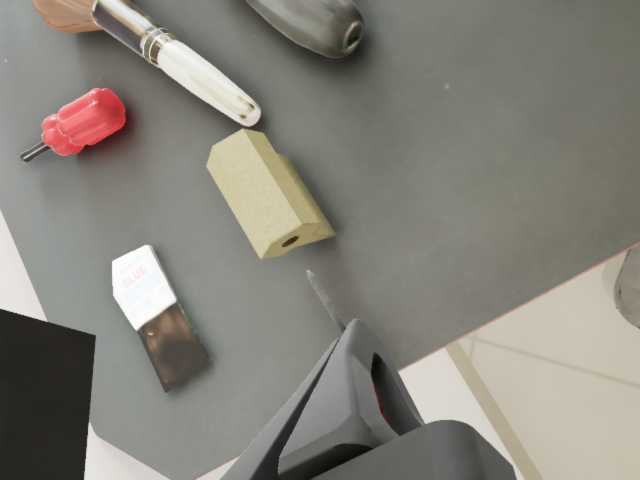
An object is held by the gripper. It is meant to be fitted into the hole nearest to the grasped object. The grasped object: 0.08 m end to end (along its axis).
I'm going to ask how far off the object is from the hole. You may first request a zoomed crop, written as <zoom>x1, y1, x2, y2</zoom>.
<zoom>240, 190, 420, 370</zoom>
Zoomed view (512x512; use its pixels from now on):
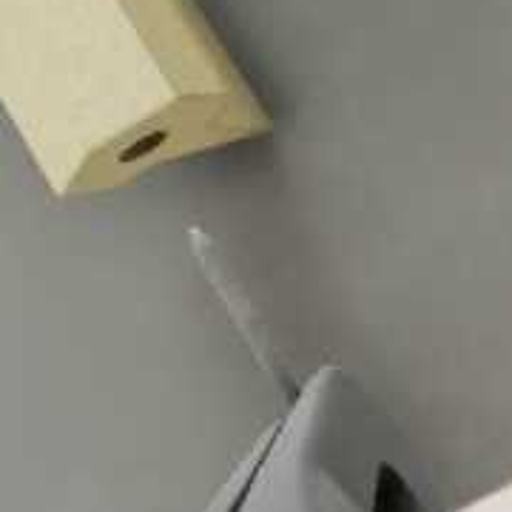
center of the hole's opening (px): [143, 146]
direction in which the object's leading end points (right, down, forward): [-0.51, -0.83, 0.23]
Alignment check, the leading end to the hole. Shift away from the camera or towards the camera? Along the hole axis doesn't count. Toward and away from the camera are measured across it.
away
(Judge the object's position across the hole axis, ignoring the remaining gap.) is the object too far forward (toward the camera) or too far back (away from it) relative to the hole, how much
too far forward, 8.9 mm
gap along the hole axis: 14.5 mm
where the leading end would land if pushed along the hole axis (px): [133, 132]
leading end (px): [191, 227]
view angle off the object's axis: 79 degrees
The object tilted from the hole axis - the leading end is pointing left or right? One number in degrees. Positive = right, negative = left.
0
